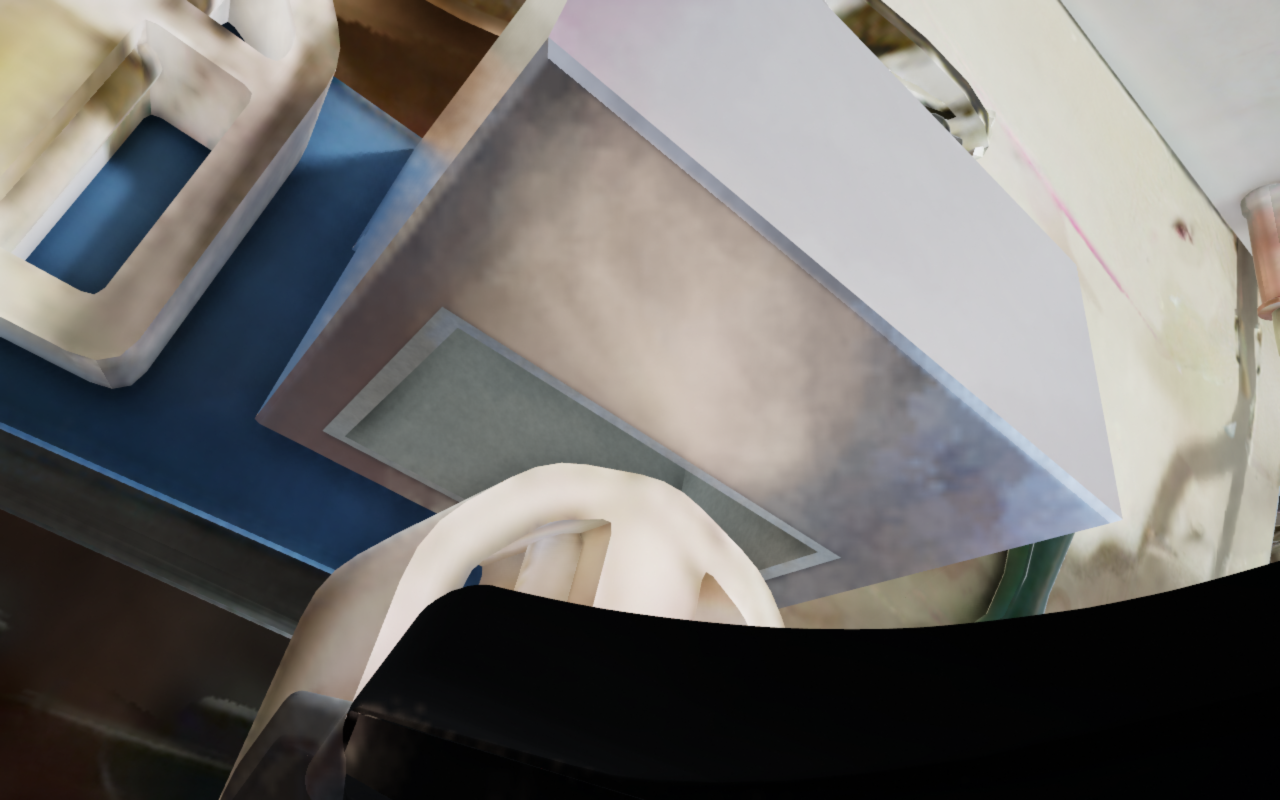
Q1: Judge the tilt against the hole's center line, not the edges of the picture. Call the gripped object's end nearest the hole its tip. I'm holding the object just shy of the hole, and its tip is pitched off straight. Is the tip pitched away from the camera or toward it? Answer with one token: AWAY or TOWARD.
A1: TOWARD

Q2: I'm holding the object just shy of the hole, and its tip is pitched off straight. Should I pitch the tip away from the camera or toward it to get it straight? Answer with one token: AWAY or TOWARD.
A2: AWAY

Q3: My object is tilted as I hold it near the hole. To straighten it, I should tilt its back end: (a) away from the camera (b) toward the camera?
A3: b

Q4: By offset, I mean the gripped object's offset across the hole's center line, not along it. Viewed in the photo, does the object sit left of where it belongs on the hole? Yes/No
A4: No

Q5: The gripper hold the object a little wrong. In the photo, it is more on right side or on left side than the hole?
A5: Right side

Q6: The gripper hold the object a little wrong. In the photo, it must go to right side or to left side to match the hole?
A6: Left side
